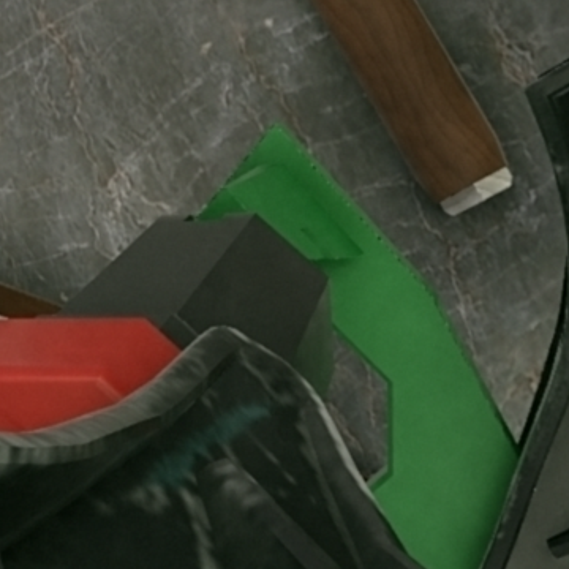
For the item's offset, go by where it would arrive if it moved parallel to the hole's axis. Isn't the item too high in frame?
Yes
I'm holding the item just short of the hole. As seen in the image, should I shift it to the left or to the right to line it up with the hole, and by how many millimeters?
To the right, 1.7 mm
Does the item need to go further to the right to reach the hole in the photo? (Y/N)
Y
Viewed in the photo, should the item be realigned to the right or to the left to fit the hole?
Right
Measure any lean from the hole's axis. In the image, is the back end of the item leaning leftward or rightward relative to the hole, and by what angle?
Rightward, 5°
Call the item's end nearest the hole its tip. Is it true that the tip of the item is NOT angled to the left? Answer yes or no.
no
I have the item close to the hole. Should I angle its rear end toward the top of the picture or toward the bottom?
Top
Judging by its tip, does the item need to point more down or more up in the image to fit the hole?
down
